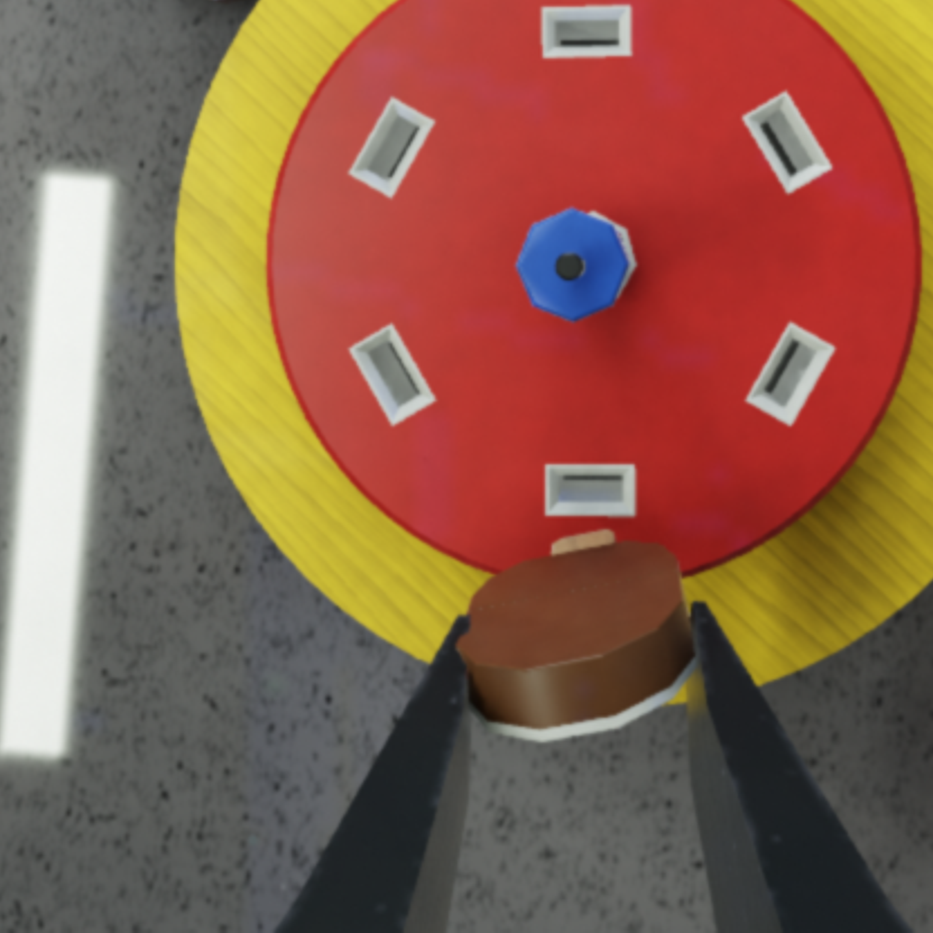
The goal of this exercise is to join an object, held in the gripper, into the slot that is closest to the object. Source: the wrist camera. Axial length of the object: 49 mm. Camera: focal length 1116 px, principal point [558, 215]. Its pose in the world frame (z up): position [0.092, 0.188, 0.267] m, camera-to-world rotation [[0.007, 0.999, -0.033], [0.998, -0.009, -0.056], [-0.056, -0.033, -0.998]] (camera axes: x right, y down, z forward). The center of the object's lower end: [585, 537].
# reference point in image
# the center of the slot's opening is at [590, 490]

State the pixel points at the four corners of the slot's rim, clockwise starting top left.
[552, 471], [628, 471], [628, 509], [552, 508]
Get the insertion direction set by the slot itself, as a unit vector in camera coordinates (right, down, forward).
[0.06, 0.03, 1.00]
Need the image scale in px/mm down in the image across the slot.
6.5
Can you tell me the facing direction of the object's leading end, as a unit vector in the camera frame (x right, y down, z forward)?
[0.05, -0.05, 1.00]
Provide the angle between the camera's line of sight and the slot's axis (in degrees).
12°
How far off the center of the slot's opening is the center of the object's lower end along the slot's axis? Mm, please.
Unclear from nearly end-on: about 0 to 15 mm. A look from the side would settle it.
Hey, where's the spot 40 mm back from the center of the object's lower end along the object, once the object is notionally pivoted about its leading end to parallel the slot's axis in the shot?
[574, 630]
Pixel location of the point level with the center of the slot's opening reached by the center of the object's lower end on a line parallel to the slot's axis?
[588, 519]
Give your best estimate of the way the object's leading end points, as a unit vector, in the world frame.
[-0.08, 0.00, -1.00]
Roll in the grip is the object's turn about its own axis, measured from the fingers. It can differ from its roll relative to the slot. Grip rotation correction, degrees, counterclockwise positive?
-13°
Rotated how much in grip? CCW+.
+13°
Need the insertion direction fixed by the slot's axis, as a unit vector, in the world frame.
[0.00, 0.00, -1.00]
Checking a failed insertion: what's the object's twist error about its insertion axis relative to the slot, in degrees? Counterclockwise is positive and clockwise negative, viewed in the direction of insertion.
12°
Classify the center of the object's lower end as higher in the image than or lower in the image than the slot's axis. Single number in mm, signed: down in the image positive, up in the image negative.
4.6
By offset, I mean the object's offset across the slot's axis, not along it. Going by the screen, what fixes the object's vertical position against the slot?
Bring it higher
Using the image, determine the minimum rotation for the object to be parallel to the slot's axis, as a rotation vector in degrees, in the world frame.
[0, -5, 0]
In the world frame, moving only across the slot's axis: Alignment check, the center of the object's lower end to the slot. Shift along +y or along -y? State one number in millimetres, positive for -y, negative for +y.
-0.4
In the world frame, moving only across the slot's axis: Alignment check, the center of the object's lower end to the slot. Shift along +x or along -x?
-x
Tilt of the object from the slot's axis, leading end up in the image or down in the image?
up
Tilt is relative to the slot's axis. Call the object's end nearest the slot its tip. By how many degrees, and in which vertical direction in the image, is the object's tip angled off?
5° up
